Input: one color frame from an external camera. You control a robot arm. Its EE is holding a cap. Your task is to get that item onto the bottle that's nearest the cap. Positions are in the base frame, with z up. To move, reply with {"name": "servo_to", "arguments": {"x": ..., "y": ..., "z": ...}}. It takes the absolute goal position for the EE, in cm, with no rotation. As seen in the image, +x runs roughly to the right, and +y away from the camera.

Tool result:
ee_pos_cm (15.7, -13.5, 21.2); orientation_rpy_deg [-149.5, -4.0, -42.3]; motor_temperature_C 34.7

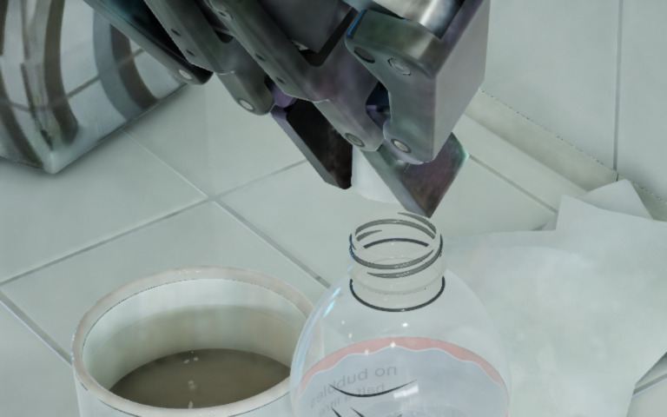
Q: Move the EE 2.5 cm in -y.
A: {"name": "servo_to", "arguments": {"x": 15.7, "y": -16.0, "z": 21.2}}
